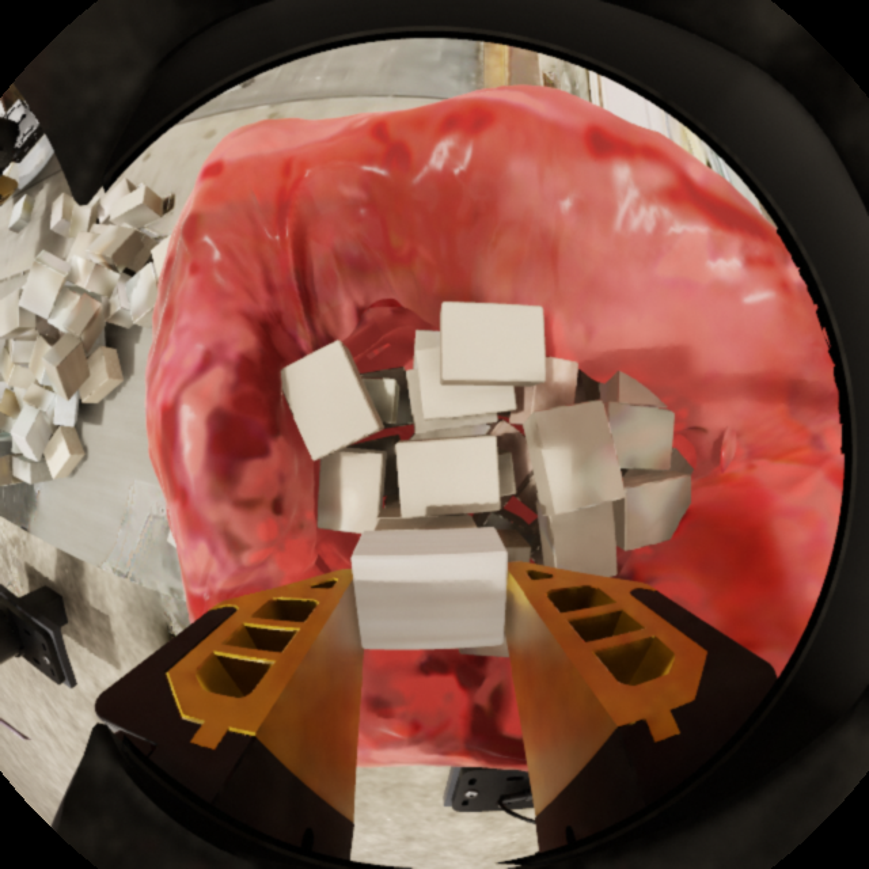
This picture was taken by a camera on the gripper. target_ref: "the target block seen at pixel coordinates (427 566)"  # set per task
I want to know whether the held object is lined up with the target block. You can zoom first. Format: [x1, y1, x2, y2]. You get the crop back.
[330, 420, 550, 640]
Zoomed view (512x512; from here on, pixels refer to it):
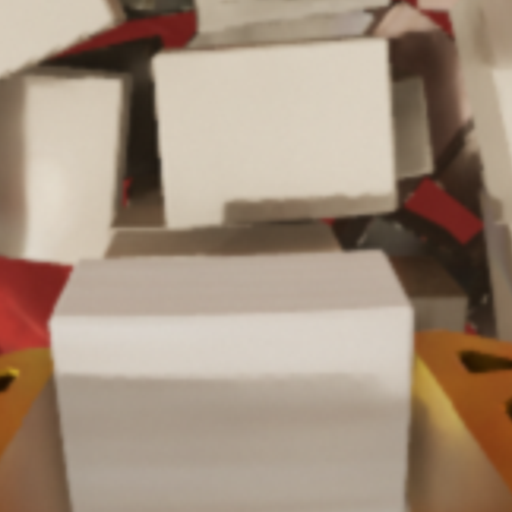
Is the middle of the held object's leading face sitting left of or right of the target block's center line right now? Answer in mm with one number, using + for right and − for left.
0.9
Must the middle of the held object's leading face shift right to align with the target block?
no
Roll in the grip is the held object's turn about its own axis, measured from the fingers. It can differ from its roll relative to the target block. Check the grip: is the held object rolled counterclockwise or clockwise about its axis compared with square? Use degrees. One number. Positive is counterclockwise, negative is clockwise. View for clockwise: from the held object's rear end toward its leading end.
-1
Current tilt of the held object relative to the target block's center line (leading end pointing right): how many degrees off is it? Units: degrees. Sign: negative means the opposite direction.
1
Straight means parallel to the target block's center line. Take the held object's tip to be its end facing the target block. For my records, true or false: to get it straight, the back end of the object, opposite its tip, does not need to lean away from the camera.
True
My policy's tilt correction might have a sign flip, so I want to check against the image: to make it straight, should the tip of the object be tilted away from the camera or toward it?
The tip should be tilted away from the camera.
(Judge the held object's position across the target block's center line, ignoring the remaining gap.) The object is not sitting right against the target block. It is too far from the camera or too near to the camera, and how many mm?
Too near to the camera, by 7.5 mm.
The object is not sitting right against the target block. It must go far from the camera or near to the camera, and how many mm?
Far from the camera, by 7.5 mm.
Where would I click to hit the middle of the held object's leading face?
[233, 359]
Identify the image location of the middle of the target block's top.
[225, 342]
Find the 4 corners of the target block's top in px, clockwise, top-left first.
[97, 258], [345, 247], [347, 415], [112, 426]
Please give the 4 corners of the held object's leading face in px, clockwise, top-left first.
[76, 256], [384, 248], [379, 445], [95, 453]
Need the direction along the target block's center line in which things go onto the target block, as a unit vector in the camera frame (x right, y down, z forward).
[-0.03, -0.03, 1.00]
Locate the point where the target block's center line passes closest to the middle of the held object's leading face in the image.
[228, 415]
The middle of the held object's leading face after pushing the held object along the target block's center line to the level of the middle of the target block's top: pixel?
[230, 294]
